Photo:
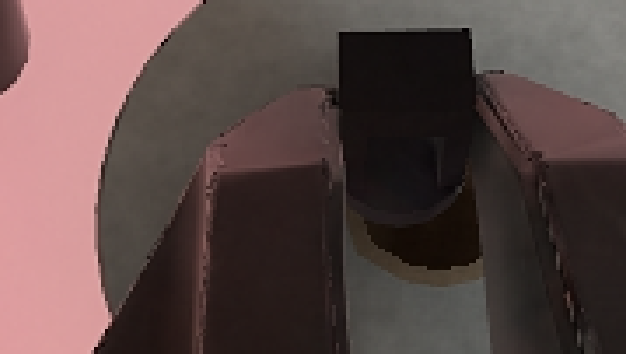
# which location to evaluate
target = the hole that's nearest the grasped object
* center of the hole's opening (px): x=435, y=198
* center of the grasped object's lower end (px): x=397, y=166
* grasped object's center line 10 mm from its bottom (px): x=402, y=109
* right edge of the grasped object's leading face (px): x=465, y=176
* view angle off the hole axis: 25°
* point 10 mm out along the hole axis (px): x=444, y=149
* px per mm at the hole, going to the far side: 10.0
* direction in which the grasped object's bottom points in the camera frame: [0.01, 0.47, 0.88]
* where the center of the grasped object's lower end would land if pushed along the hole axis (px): x=392, y=210
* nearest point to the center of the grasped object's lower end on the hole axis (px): x=444, y=154

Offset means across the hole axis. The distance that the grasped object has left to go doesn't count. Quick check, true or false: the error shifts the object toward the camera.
True

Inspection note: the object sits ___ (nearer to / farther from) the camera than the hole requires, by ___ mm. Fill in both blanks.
Nearer to, 1.8 mm

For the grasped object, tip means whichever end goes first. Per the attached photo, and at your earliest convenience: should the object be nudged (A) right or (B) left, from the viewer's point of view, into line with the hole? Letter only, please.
A

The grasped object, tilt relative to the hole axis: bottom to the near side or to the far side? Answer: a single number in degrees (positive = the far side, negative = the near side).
0
